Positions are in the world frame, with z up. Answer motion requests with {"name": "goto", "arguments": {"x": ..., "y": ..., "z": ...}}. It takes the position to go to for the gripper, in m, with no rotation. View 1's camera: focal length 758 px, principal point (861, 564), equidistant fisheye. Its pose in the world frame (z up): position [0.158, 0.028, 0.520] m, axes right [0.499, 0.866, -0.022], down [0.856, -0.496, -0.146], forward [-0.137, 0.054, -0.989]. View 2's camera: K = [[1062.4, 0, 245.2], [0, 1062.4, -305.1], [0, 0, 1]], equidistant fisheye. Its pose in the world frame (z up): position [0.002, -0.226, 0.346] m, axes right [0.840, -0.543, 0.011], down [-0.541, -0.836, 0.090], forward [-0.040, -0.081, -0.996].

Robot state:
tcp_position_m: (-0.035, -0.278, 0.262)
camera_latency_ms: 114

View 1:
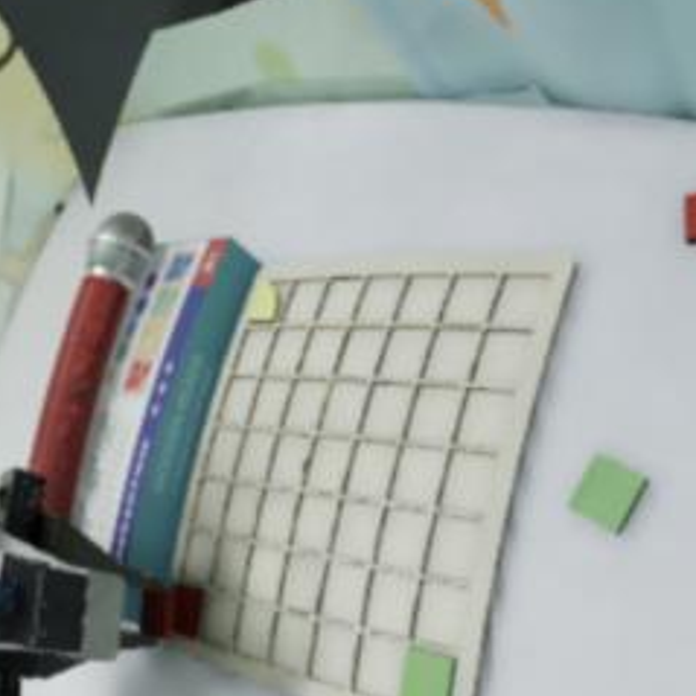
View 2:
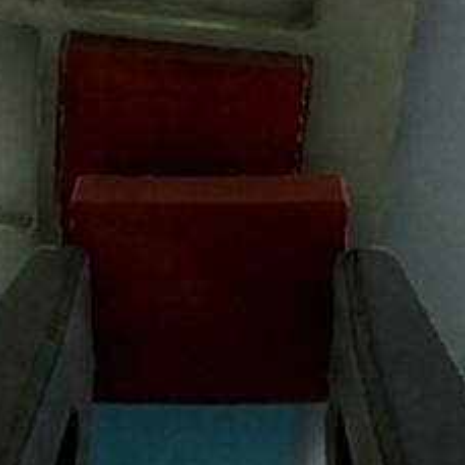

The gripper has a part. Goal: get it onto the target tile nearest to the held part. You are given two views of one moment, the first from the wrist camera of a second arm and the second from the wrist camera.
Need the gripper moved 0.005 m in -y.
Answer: {"name": "goto", "arguments": {"x": -0.035, "y": -0.283, "z": 0.262}}
